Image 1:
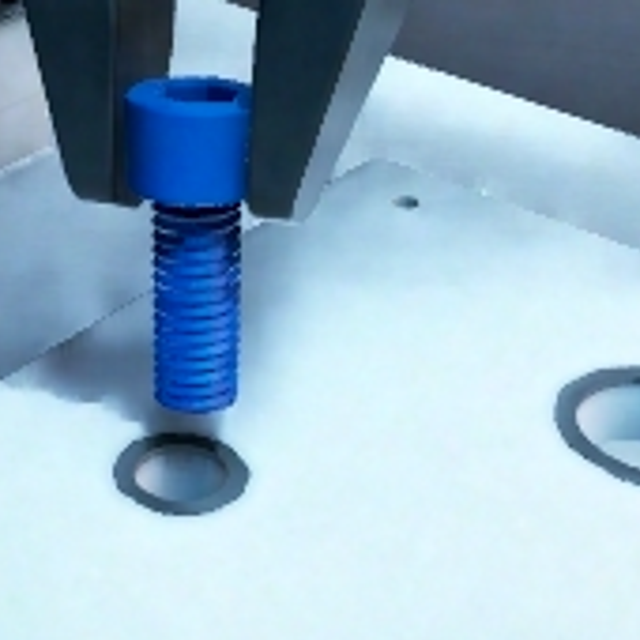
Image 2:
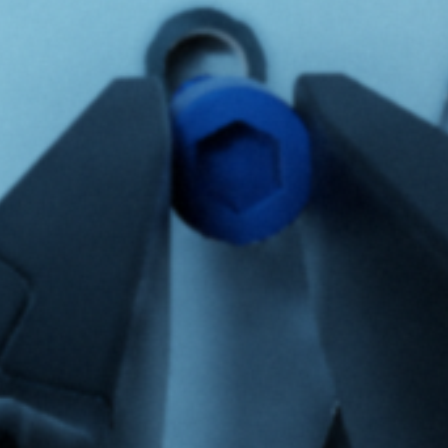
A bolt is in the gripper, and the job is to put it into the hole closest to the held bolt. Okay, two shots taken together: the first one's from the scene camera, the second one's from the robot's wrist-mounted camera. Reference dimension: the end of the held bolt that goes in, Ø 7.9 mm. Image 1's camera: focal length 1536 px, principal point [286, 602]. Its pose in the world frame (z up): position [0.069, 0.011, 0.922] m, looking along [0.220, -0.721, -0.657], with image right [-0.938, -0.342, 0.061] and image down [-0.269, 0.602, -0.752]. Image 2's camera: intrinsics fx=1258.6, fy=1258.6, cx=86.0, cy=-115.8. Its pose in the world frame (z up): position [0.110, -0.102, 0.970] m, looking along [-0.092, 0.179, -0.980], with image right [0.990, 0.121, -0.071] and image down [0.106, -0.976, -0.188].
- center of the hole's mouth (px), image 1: [181, 472]
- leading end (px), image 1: [195, 398]
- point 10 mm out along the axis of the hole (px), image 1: [183, 381]
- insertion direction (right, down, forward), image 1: [-0.06, 0.75, 0.66]
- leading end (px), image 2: [207, 114]
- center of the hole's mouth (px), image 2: [205, 69]
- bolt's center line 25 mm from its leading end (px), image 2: [234, 159]
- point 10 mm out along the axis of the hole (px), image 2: [207, 64]
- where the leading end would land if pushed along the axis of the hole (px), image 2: [206, 114]
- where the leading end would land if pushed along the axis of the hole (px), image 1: [194, 444]
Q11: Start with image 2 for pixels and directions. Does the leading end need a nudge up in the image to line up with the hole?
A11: yes
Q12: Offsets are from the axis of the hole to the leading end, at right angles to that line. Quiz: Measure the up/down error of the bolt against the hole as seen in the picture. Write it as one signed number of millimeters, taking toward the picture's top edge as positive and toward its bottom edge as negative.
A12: -4.6 mm
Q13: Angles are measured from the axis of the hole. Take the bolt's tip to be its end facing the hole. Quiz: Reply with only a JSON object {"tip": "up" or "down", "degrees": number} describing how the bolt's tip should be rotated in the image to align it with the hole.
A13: {"tip": "down", "degrees": 9}
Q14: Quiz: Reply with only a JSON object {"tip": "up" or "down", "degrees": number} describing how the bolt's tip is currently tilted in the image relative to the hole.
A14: {"tip": "up", "degrees": 9}
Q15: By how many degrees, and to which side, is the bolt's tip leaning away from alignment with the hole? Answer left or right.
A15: 3 degrees, left
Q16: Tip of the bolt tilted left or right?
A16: Left
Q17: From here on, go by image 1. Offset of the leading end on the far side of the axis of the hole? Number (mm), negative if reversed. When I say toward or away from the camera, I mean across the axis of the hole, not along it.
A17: 4.5
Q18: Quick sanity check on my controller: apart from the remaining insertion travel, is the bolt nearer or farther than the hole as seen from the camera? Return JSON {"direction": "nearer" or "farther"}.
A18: {"direction": "farther"}
